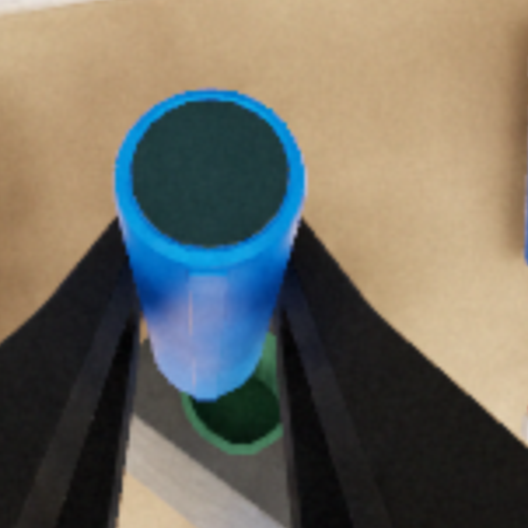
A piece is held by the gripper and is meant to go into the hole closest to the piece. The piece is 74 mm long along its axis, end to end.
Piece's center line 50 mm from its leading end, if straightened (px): [210, 173]
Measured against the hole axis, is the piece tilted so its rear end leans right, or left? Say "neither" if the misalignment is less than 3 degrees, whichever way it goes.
neither
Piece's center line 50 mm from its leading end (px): [208, 246]
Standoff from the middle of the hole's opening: 26.7 mm
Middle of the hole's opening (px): [240, 384]
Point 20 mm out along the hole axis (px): [244, 340]
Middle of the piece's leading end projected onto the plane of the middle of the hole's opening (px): [206, 395]
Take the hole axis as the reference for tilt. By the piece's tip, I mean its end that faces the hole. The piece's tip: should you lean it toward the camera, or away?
toward
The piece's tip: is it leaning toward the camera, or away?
away
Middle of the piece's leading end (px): [207, 336]
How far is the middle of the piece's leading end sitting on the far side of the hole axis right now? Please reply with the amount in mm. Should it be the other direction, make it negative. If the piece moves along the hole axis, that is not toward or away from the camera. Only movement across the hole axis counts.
-2.8
